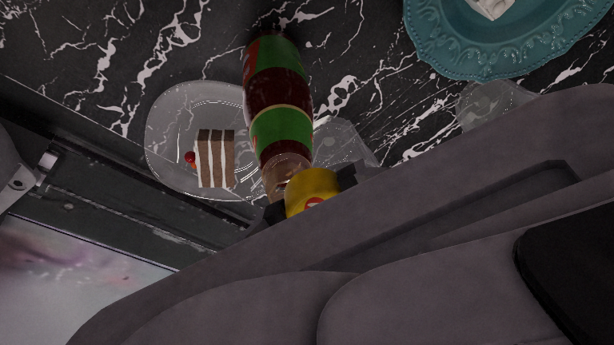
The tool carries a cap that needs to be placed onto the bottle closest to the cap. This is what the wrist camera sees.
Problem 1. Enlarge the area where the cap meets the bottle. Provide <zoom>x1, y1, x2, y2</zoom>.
<zoom>230, 80, 380, 230</zoom>
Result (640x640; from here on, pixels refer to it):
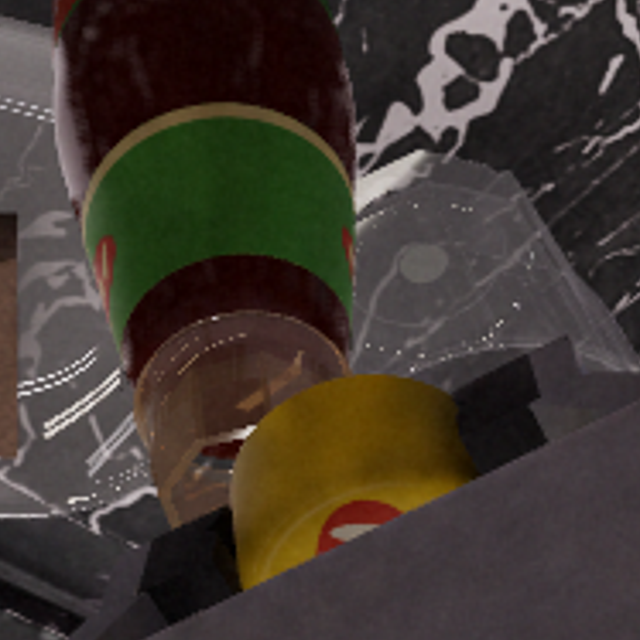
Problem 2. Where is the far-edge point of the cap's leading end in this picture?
x=376, y=575
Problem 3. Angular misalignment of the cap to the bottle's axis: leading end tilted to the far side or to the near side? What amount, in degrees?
5° to the far side
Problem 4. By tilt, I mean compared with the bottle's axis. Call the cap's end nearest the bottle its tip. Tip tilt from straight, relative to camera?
5° away from the camera.
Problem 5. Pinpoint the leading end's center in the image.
x=362, y=480
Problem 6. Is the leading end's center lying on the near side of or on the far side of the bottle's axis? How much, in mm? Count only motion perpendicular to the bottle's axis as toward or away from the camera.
10.3 mm to the near side
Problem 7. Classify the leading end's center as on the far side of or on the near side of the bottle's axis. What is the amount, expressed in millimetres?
10.3 mm to the near side
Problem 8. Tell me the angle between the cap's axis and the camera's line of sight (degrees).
40
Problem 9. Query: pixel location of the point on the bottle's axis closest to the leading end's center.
x=266, y=558
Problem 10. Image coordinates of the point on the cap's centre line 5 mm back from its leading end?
x=367, y=507
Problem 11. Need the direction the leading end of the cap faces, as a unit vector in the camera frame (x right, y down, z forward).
[-0.11, -0.58, 0.81]
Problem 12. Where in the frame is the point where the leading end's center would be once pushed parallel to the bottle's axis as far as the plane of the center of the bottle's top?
x=349, y=420
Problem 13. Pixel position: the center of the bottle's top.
x=258, y=496
